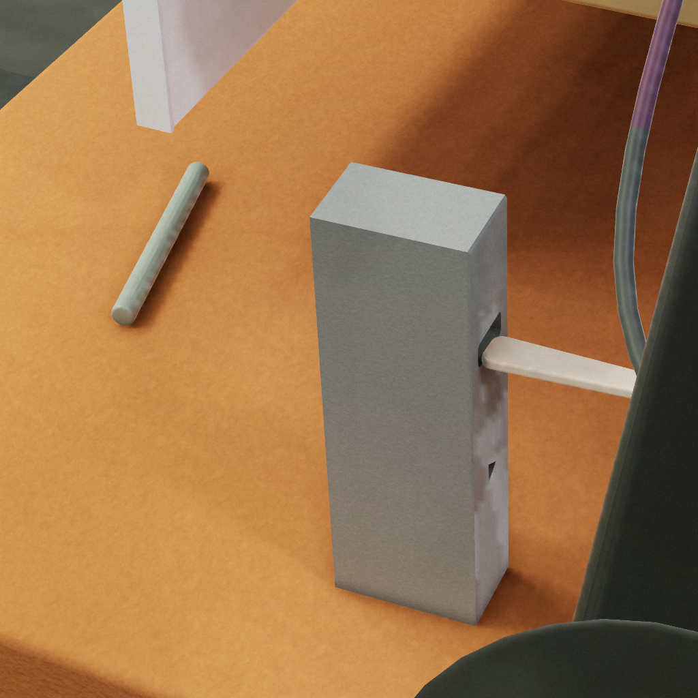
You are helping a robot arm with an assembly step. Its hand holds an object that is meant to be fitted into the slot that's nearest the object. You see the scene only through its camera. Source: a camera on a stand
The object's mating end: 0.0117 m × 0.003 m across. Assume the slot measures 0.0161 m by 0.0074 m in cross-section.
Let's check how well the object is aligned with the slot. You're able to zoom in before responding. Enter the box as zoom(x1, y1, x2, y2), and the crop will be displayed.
zoom(430, 240, 640, 450)
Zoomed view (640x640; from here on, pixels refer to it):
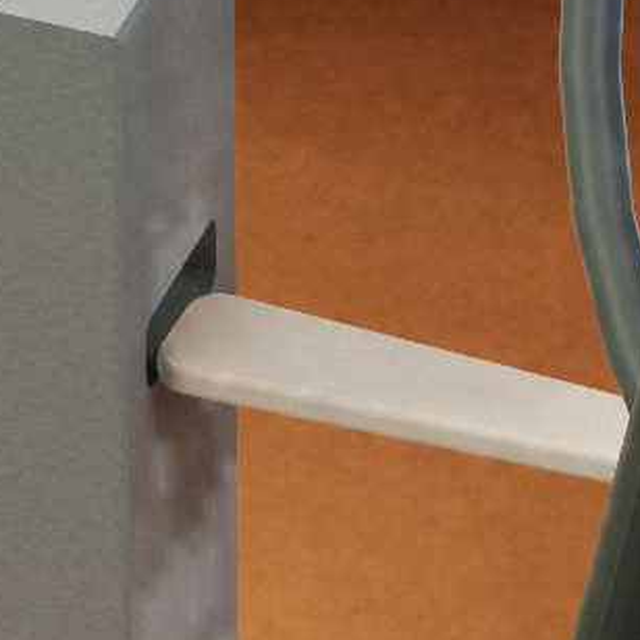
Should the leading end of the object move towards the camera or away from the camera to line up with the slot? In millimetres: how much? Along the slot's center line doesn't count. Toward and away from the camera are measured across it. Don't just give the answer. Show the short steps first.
Leading end at [173, 336], slot at [181, 303]
Gap along the axis ≈ 0.1 mm
Pushed straight in, it lands at [171, 335]
Its miss has a component of 2.0 px towards the camera
Scale that way ≈ 3.44 px/mm
Offset = 2.0 / 3.44 = 0.6 mm
Final answer: 0.6 mm away
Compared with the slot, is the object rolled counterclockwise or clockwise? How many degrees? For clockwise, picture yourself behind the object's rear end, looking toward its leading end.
3° clockwise
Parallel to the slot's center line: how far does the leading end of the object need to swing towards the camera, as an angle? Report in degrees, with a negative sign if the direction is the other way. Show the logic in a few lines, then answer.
If it were straight, the object would be seen about 73° from end-on
It's seen about 72° from end-on
Its rear end leans 73 - 72 = 1° towards the camera, so its leading end points away from the camera
Final answer: 1
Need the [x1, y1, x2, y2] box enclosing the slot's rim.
[145, 212, 216, 395]
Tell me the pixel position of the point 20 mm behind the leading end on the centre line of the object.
[398, 389]
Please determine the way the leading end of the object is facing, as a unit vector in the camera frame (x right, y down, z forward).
[-0.91, -0.22, 0.36]
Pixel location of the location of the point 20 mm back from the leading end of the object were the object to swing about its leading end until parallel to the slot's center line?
[400, 389]
